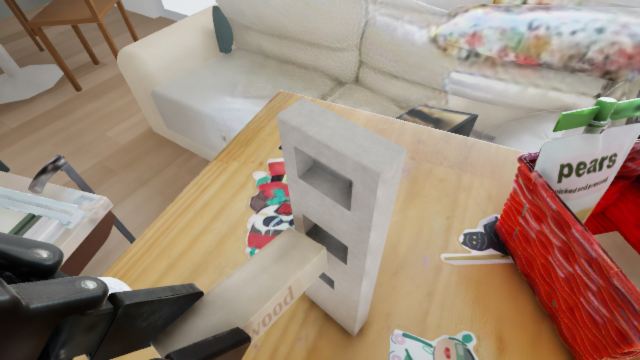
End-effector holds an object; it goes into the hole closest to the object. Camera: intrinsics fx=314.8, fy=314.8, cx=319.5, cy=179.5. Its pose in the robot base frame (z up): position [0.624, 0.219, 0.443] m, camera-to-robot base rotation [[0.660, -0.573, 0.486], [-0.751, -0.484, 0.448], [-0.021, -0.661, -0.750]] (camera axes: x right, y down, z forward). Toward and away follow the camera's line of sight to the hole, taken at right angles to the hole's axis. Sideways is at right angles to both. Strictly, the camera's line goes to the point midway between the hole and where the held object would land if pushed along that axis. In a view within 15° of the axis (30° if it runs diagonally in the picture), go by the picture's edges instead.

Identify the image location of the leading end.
x=308, y=246
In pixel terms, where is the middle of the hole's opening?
x=324, y=239
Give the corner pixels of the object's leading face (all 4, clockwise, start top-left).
x=288, y=226, x=326, y=247, x=328, y=267, x=292, y=245
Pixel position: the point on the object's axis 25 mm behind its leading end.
x=272, y=278
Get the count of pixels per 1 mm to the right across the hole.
1.9
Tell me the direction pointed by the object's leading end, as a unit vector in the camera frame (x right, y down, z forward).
[0.64, -0.47, 0.61]
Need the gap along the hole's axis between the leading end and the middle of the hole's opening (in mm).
8.4
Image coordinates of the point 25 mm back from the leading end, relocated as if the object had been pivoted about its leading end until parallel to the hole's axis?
x=272, y=282
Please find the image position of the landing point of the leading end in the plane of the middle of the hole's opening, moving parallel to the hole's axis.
x=319, y=235
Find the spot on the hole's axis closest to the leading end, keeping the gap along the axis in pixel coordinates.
x=313, y=250
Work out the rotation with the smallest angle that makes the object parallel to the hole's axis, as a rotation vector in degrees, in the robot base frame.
[0, -9, -1]
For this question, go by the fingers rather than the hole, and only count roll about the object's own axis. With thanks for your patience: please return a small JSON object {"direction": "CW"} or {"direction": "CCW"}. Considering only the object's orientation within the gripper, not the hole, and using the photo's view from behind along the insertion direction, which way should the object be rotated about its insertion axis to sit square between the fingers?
{"direction": "CW"}
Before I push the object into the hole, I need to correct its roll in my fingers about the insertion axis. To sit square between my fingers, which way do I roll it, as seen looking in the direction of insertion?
Clockwise
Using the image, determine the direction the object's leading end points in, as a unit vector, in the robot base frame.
[0.99, 0.02, -0.16]
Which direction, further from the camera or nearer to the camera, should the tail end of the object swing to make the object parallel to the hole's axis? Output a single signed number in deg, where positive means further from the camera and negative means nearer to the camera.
9
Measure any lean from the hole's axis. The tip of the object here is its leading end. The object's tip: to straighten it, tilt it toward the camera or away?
Toward, by 9°.
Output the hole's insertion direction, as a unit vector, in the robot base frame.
[1.00, 0.00, 0.00]
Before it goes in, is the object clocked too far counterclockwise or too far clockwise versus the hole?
counterclockwise
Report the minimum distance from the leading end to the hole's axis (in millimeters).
3.7
